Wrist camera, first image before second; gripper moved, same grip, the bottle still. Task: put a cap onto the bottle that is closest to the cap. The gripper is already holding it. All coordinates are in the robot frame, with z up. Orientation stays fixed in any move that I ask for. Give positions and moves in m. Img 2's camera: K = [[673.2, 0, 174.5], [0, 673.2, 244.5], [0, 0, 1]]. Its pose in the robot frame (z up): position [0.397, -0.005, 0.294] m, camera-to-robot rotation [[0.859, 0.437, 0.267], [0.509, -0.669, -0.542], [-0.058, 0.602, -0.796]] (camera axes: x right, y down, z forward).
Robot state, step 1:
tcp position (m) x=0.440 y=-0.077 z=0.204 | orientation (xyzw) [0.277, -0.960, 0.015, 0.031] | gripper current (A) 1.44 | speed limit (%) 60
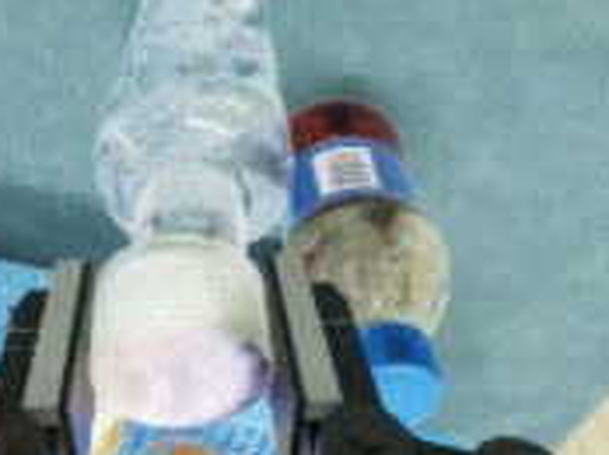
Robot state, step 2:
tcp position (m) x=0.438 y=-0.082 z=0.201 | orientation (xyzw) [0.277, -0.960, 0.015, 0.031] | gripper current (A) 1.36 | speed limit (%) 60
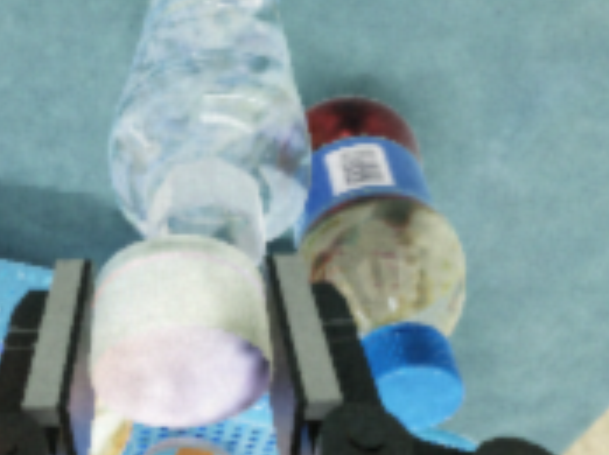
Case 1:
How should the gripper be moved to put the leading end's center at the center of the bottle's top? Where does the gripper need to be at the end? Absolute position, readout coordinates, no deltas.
x=0.445 y=-0.085 z=0.178

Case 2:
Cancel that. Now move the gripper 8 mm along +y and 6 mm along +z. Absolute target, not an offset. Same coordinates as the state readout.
x=0.438 y=-0.074 z=0.207

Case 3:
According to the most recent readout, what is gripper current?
1.36 A
